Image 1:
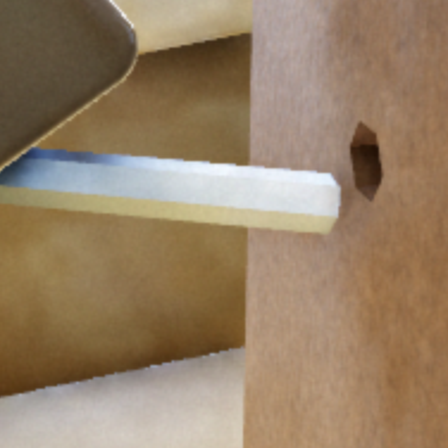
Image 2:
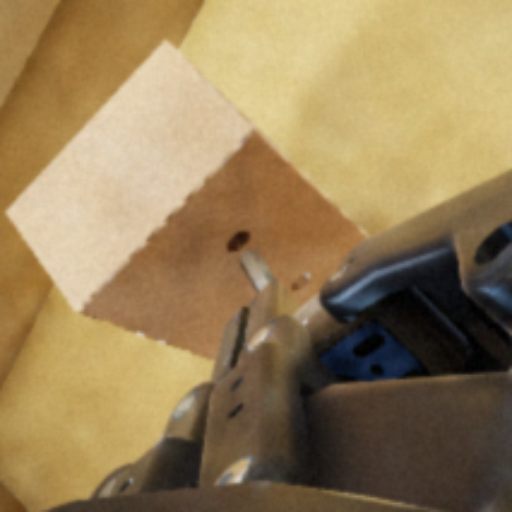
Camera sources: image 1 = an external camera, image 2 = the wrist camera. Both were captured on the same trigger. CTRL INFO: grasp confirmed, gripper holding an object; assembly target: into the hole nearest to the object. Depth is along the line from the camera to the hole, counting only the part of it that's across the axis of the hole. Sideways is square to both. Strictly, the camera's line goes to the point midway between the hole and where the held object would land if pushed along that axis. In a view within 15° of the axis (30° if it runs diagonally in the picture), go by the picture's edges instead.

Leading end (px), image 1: (331,204)
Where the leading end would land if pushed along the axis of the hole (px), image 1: (357,201)
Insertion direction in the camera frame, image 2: [-0.56, -0.67, 0.49]
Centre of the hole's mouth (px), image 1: (365,161)
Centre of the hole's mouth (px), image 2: (238,241)
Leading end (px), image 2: (248,256)

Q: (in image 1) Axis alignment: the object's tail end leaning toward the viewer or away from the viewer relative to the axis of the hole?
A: Away
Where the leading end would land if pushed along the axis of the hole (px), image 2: (242,249)
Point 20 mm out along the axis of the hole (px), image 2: (291,302)
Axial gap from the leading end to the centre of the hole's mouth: 2.3 mm
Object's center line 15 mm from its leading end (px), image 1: (159,188)
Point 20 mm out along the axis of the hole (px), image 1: (132,185)

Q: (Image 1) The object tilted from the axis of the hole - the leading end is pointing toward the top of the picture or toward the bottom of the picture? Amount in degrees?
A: 11° down

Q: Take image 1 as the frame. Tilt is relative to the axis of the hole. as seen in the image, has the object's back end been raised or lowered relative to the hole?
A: it's been raised.

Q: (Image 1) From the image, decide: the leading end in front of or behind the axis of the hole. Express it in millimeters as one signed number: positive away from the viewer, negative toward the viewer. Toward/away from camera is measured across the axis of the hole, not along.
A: 2.8

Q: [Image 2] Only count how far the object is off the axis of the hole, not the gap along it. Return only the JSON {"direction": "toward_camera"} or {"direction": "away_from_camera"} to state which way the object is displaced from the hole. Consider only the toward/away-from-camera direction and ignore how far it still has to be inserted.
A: {"direction": "away_from_camera"}

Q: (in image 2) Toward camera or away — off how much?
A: 4.4 mm away from the camera.
